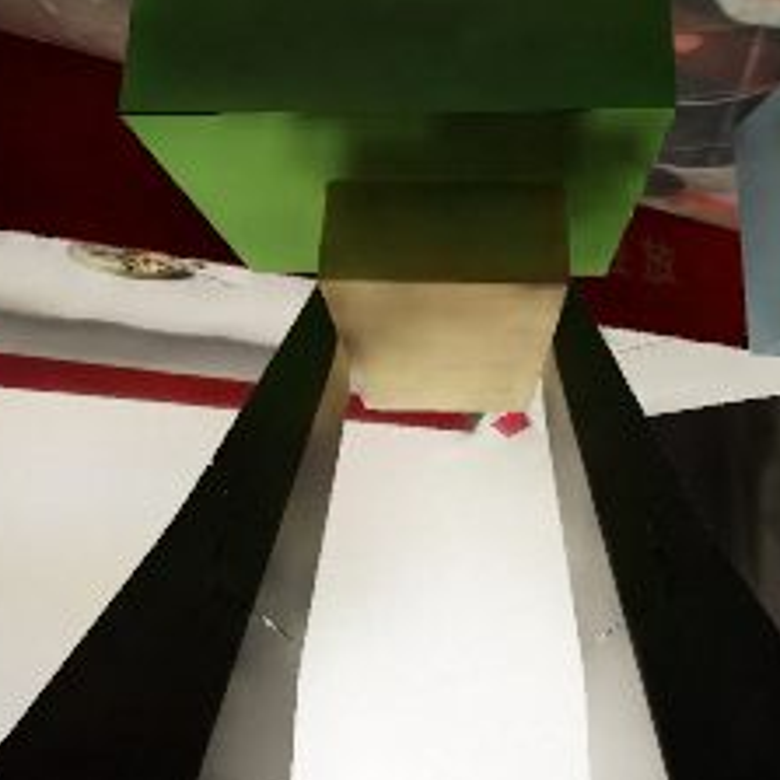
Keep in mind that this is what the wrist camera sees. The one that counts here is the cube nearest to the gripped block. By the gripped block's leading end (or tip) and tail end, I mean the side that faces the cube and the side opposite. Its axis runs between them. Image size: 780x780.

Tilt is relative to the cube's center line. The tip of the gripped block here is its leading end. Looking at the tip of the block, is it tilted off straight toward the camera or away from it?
Away
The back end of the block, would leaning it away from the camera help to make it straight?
Yes
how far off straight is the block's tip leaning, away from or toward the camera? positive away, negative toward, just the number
+5°
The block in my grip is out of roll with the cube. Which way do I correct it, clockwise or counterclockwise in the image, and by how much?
Counterclockwise, by 2°.
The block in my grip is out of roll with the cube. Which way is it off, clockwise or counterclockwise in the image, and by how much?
Clockwise, by 2°.
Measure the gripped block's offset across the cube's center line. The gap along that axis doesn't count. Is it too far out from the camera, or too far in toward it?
Too far out from the camera, 14.3 mm.
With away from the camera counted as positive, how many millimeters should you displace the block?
-14.3 mm
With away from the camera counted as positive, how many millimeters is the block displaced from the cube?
14.3 mm
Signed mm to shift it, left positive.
4.9 mm
